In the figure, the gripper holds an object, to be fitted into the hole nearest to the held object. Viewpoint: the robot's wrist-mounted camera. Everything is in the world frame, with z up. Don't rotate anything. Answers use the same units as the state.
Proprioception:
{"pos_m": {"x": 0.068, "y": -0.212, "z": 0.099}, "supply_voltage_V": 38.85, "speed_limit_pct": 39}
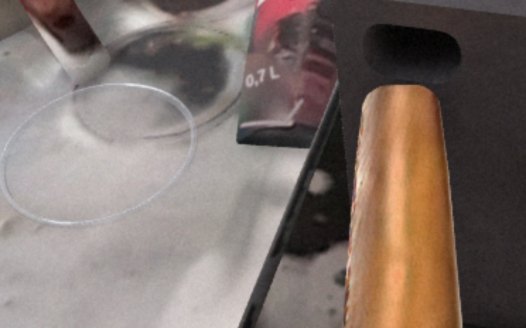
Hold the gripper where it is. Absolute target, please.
{"x": 0.068, "y": -0.212, "z": 0.099}
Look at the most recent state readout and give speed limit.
39%
